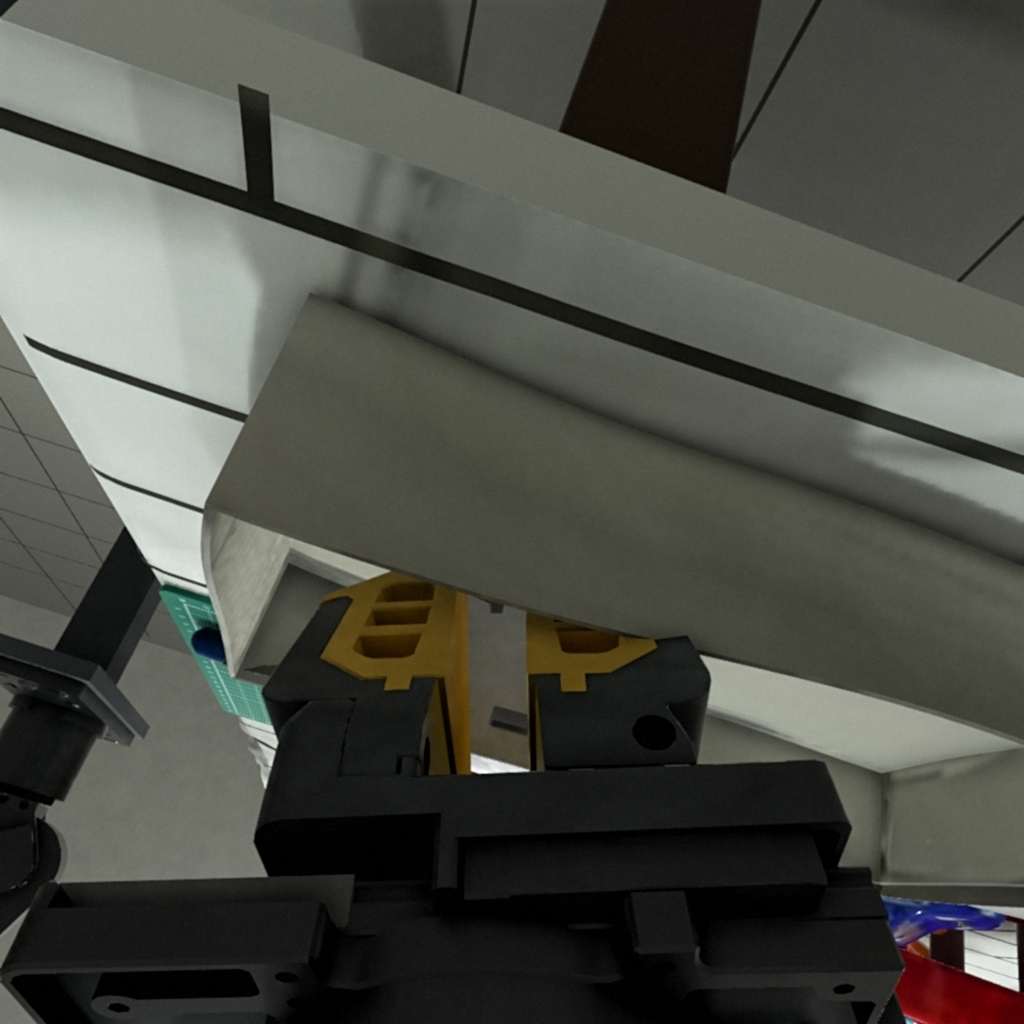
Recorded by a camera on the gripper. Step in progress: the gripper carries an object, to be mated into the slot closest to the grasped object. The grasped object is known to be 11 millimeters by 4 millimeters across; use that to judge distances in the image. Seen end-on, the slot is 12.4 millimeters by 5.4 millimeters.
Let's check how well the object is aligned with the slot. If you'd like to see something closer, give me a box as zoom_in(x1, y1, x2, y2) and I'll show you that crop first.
zoom_in(350, 550, 660, 860)
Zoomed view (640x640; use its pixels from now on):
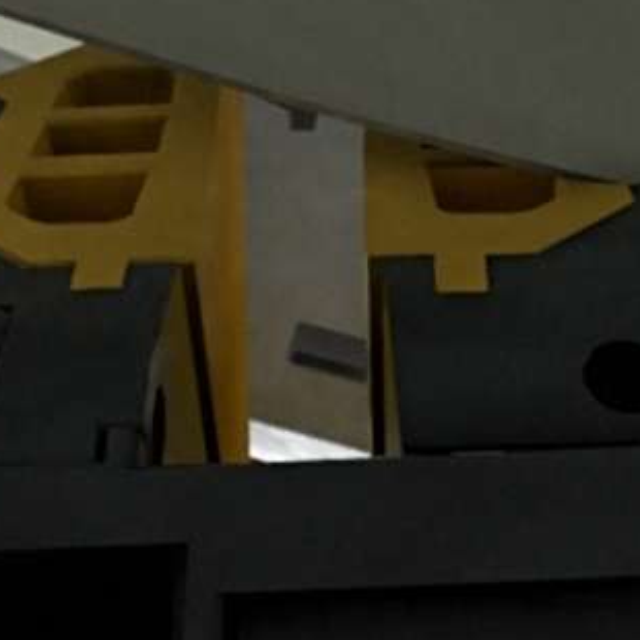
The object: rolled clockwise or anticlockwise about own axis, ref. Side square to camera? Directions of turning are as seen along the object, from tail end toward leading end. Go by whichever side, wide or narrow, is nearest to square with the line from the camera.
anticlockwise
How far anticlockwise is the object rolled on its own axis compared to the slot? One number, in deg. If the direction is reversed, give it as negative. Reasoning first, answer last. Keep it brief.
Across its leading end, its midline runs from [287, 117] to [316, 117]
Matched to the slot, that would run from [288, 114] to [315, 120]
So it's rolled about 16° anticlockwise
Answer: +16
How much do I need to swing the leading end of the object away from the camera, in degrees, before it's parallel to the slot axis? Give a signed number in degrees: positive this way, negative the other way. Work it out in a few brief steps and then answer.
If it were straight, the object would be seen about 22° from end-on
It's seen about 29° from end-on
Its tail end leans 29 - 22 = 7° further from the camera, so its leading end points nearer to the camera
Answer: +7
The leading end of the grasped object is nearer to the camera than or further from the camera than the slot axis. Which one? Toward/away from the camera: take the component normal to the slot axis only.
further
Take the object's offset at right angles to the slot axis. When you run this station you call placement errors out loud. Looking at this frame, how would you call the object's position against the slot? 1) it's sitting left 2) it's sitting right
1
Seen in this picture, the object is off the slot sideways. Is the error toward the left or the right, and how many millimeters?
Toward the left, 7.4 mm
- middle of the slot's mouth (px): [338, 353]
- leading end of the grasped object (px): [301, 117]
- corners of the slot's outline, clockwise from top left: [296, 320], [391, 346], [380, 387], [285, 361]
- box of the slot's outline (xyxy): [285, 320, 391, 387]
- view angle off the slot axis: 15 deg
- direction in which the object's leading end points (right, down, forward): [-0.04, 0.59, 0.81]
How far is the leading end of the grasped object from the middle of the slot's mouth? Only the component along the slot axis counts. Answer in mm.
Hard to tell from nearly end-on: probably 16 to 38 mm. A side view would settle it.
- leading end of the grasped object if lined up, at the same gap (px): [349, 285]
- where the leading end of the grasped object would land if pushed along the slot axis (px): [296, 203]
